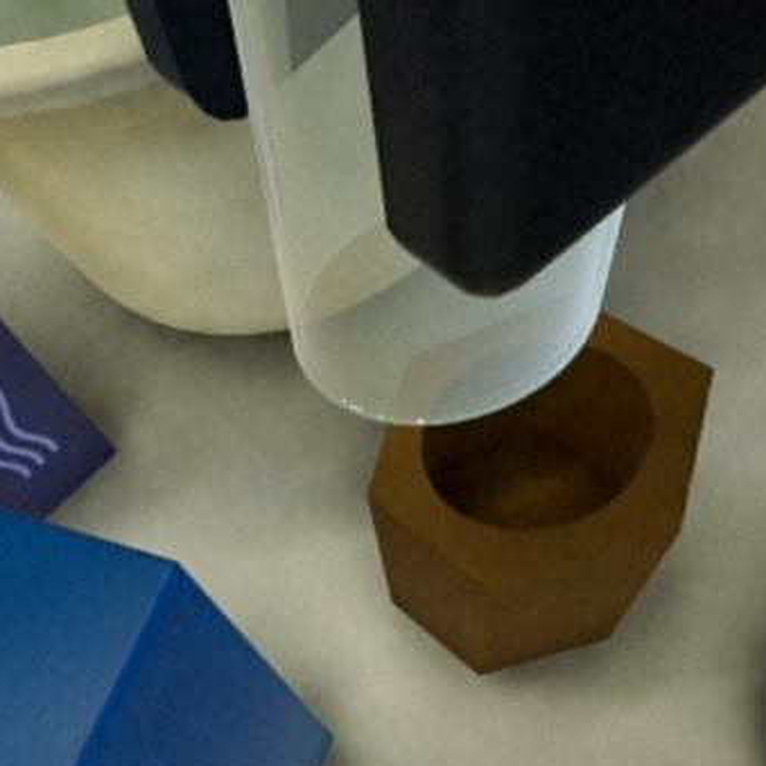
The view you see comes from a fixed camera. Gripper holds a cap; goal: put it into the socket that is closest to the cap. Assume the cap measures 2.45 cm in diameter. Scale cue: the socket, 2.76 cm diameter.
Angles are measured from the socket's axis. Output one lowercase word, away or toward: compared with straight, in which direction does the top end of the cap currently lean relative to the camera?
away
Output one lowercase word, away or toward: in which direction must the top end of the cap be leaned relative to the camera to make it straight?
toward
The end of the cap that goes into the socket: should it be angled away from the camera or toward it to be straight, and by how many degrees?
Away from the camera, 3°
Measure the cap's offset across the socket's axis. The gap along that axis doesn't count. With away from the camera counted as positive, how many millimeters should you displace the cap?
10.3 mm
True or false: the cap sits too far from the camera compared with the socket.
False
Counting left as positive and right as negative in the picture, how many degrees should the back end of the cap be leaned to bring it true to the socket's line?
3°
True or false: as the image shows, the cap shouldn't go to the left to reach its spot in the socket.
True
